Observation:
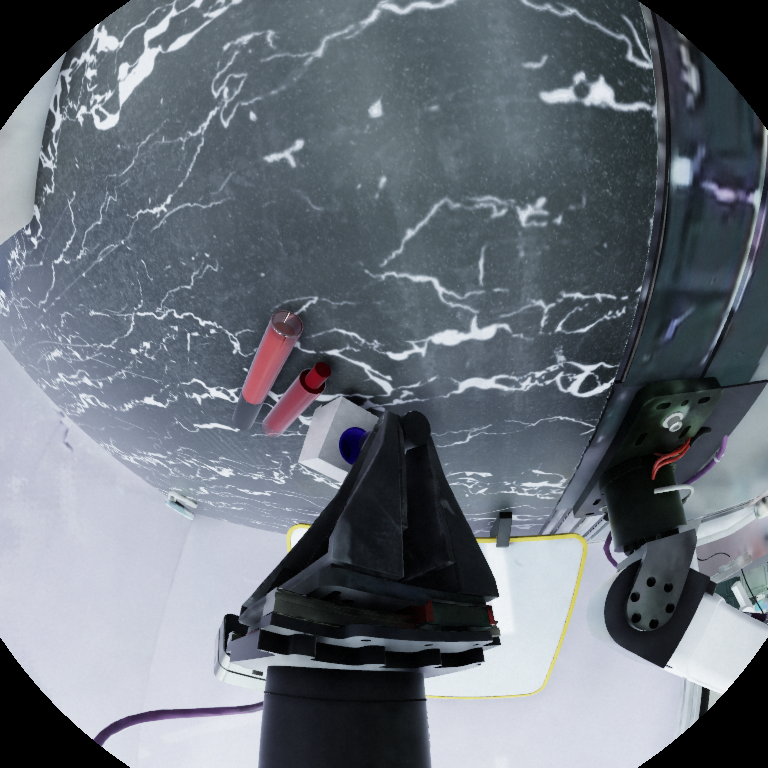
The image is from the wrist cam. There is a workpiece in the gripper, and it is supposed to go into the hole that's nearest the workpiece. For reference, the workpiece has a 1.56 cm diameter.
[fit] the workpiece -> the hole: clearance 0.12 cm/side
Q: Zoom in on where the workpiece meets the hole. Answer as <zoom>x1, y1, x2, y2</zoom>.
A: <zoom>300, 400, 420, 520</zoom>
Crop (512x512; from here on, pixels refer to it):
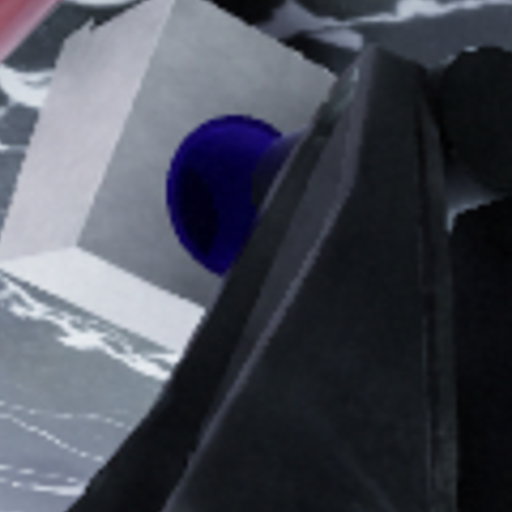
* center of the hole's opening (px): (241, 197)
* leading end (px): (304, 194)
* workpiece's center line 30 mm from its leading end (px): (447, 138)
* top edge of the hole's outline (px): (224, 125)
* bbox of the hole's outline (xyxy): [175, 124, 304, 270]
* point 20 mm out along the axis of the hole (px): (329, 175)
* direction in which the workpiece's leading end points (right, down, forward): [-0.54, 0.35, 0.76]
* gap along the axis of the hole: 1 mm
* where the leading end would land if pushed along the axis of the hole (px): (299, 195)
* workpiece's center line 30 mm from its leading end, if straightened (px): (451, 159)
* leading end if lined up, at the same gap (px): (245, 196)
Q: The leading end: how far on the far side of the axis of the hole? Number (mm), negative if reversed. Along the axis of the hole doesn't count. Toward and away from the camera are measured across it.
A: 8
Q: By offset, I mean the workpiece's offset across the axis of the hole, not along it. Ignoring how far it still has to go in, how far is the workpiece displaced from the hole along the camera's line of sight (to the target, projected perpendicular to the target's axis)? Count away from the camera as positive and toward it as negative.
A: +8 mm
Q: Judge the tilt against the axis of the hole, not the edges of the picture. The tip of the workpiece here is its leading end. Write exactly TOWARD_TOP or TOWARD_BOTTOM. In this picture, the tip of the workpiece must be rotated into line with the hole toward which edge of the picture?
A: TOWARD_TOP
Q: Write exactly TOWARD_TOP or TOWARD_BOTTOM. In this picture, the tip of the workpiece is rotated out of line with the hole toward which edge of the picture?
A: TOWARD_BOTTOM
